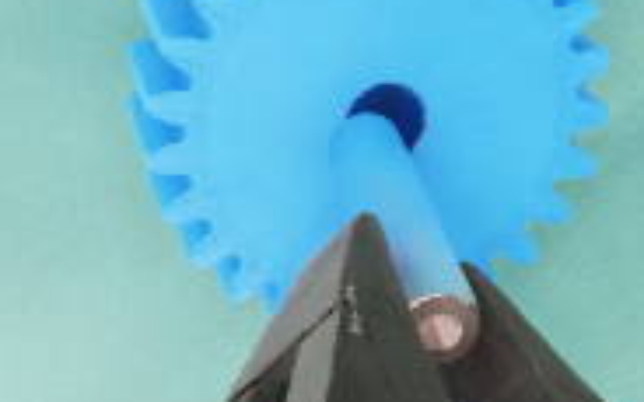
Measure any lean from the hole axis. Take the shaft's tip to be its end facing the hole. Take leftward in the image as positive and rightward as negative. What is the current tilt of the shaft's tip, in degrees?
-4°
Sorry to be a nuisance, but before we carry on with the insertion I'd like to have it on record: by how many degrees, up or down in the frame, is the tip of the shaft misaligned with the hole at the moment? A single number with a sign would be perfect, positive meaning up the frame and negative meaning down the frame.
+7°
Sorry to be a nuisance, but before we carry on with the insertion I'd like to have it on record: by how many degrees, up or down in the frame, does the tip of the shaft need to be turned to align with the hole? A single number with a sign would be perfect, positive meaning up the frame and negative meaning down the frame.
-7°
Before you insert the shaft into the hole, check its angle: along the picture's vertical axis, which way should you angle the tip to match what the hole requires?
Down
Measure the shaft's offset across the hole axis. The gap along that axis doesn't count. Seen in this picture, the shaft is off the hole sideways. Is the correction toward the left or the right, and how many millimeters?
Toward the right, 6 mm
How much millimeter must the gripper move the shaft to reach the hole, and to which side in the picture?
6 mm to the right
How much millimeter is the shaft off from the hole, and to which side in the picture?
6 mm to the left
